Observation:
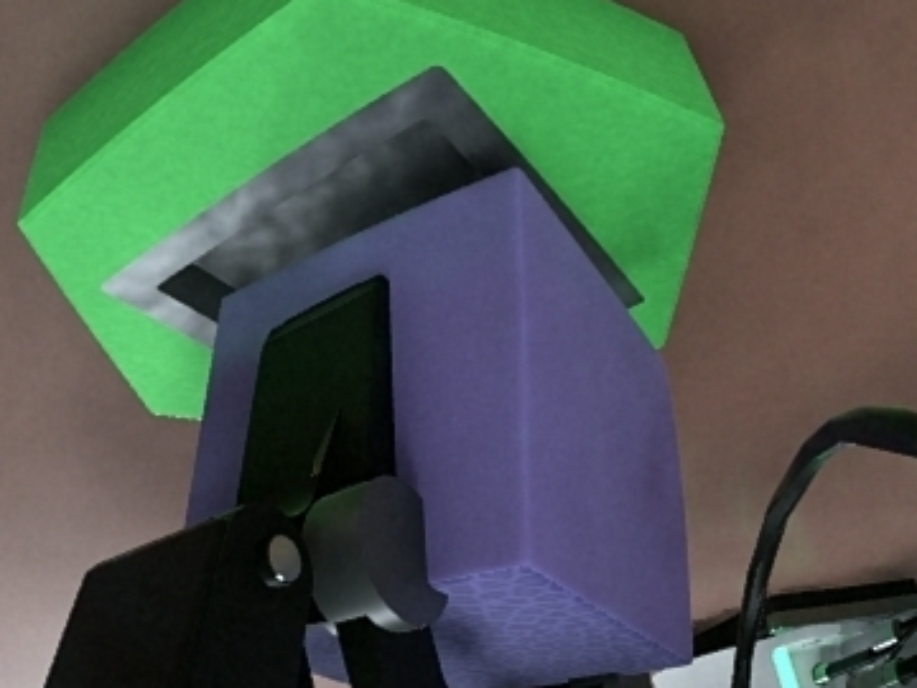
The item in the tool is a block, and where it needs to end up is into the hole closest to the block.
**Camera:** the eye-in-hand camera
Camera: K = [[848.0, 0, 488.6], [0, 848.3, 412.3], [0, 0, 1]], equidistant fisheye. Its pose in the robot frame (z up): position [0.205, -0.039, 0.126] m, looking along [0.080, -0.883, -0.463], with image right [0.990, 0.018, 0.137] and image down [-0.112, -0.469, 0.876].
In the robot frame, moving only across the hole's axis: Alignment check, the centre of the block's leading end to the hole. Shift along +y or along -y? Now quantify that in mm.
-y, 3.9 mm

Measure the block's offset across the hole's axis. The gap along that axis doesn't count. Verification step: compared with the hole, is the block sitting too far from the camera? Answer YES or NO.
NO

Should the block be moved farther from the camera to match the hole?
Yes

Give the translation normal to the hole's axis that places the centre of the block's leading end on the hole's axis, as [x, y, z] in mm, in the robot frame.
[-11.9, -3.9, 0.0]

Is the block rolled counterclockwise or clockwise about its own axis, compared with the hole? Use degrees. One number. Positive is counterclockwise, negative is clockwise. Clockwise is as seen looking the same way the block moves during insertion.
-1

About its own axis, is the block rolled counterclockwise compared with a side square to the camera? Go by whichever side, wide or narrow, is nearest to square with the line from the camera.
yes

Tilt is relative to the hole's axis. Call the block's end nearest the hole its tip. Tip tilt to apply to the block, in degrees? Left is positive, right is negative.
+8°

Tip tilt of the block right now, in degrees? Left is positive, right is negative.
-8°

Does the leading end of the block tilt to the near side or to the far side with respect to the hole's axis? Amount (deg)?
far side, 2°

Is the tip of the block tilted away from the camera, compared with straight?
Yes

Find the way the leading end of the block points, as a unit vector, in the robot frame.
[0.14, -0.03, -0.99]

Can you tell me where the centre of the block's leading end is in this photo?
[453, 328]

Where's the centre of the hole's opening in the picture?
[385, 290]

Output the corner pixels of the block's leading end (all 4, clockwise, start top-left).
[219, 295], [517, 161], [667, 362], [413, 436]

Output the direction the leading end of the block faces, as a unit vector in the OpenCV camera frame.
[0.00, -0.87, 0.50]

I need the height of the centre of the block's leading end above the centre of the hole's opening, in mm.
13.3 mm

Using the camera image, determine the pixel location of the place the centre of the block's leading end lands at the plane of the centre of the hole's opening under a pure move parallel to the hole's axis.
[445, 271]

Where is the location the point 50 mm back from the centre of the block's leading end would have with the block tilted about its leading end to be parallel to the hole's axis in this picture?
[491, 594]
